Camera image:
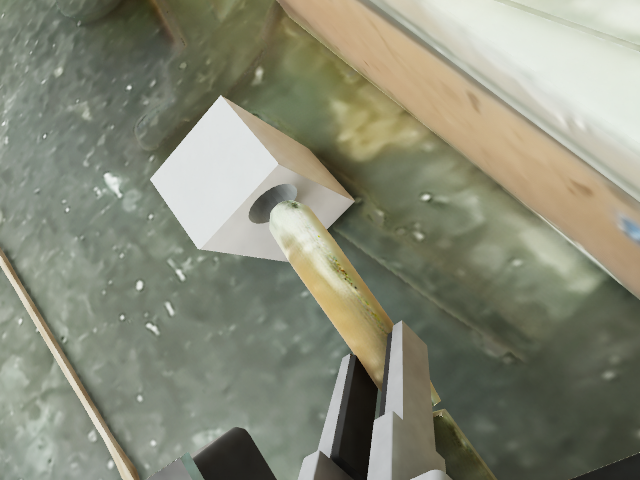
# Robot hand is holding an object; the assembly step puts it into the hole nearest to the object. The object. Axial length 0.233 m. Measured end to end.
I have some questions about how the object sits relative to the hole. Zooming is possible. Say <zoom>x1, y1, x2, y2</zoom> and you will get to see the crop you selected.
<zoom>200, 140, 400, 340</zoom>
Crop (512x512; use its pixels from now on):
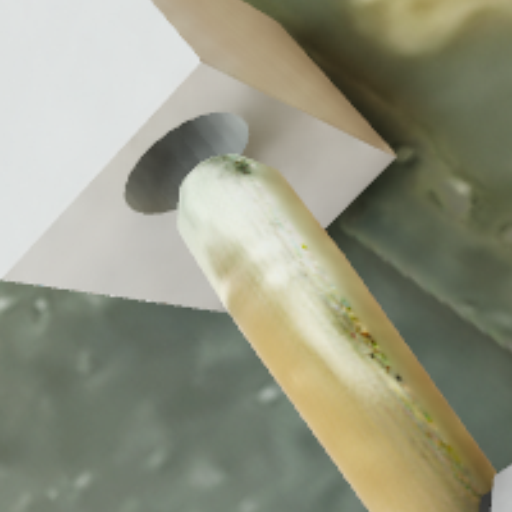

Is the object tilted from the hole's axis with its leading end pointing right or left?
Right

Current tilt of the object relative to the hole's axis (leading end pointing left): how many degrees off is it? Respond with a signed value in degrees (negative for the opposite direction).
-4

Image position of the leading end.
[211, 175]

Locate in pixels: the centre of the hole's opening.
[187, 164]

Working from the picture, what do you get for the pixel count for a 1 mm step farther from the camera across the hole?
3.0

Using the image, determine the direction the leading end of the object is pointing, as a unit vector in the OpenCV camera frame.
[-0.54, -0.75, 0.38]

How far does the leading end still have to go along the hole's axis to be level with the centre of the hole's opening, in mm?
3.2 mm

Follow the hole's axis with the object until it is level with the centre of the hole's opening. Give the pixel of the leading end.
[200, 161]
